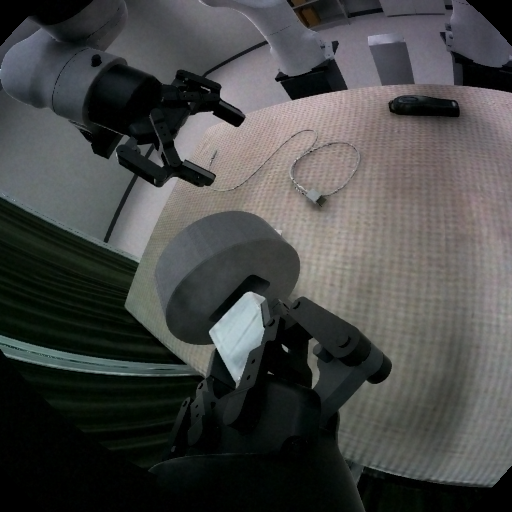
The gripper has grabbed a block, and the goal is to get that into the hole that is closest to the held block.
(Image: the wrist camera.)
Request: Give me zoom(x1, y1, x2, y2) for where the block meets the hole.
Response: zoom(160, 260, 280, 380)
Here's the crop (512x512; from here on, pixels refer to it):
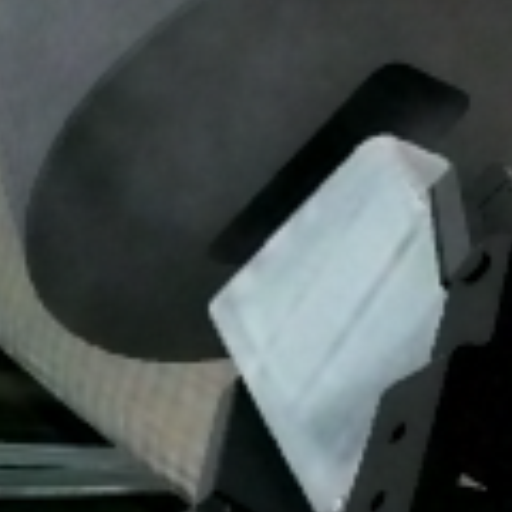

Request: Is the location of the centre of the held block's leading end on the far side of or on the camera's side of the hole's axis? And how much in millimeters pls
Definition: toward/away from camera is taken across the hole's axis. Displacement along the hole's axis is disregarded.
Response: Far side, 0.4 mm

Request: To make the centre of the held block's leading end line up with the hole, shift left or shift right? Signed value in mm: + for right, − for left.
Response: 8.2

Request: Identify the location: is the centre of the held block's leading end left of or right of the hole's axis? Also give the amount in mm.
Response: Left, 8.2 mm
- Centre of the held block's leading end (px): [326, 235]
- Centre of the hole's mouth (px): [340, 178]
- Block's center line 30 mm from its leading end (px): [402, 355]
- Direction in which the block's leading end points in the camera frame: [-0.50, -0.58, 0.65]
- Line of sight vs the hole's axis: 58°
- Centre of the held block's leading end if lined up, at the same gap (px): [361, 212]
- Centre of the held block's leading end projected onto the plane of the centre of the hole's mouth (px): [305, 200]
